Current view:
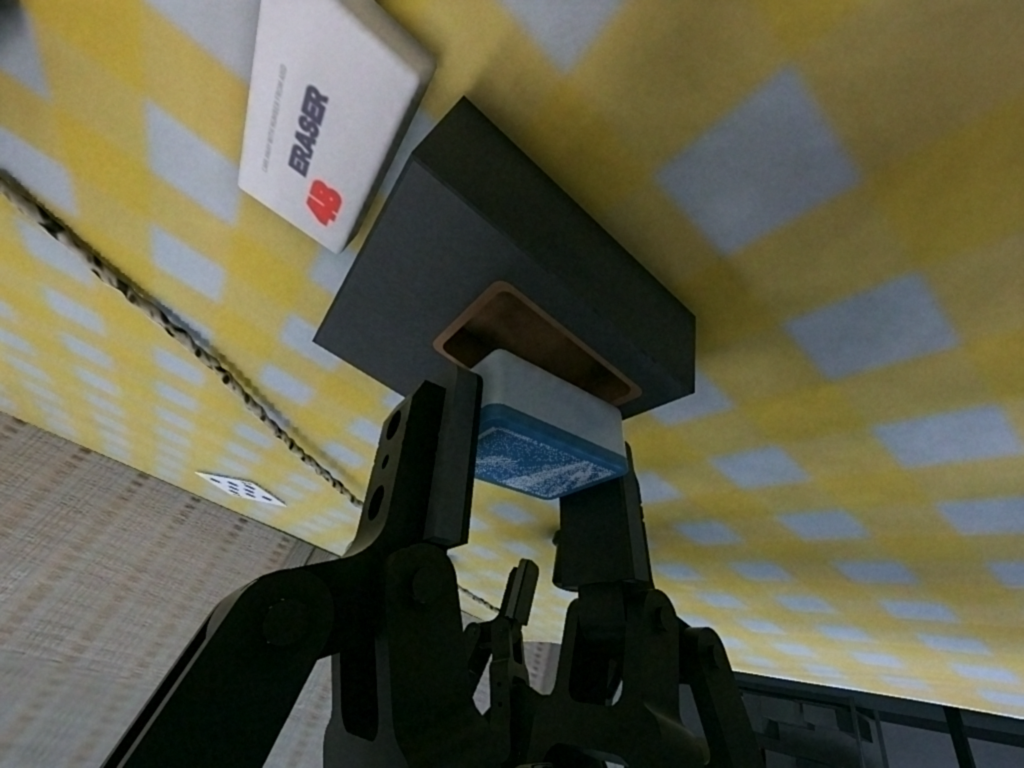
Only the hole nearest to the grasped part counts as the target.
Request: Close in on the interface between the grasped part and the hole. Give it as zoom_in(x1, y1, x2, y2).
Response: zoom_in(370, 190, 680, 500)
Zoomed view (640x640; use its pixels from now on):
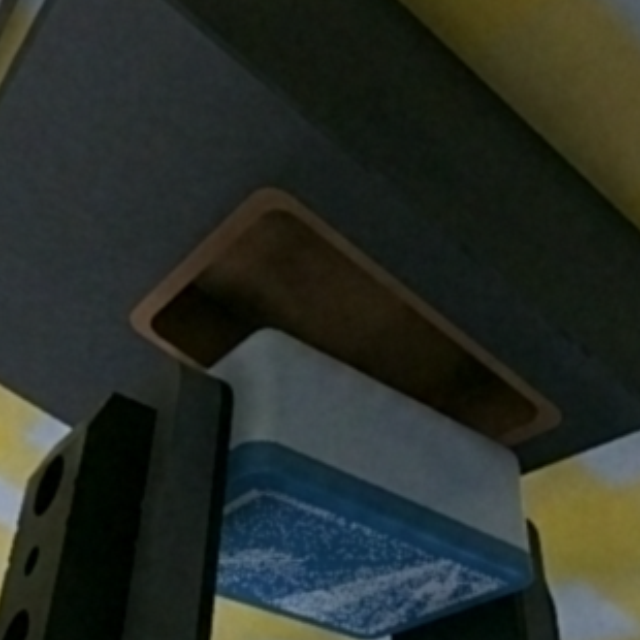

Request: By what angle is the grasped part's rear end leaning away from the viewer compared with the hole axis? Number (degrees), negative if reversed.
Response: 1

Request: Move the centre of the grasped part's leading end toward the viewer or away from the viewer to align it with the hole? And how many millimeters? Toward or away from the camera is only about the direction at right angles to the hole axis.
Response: 6.9 mm toward

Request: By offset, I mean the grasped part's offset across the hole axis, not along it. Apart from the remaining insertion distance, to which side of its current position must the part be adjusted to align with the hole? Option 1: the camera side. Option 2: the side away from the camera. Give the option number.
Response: 1

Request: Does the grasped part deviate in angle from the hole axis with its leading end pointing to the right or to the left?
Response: left
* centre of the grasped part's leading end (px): (325, 437)
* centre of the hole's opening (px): (338, 368)
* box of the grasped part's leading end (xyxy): [127, 314, 521, 523]
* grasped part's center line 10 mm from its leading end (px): (323, 505)
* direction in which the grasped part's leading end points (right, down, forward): [0.04, -0.83, 0.56]
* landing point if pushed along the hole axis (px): (336, 401)
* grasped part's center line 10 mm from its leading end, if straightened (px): (305, 501)
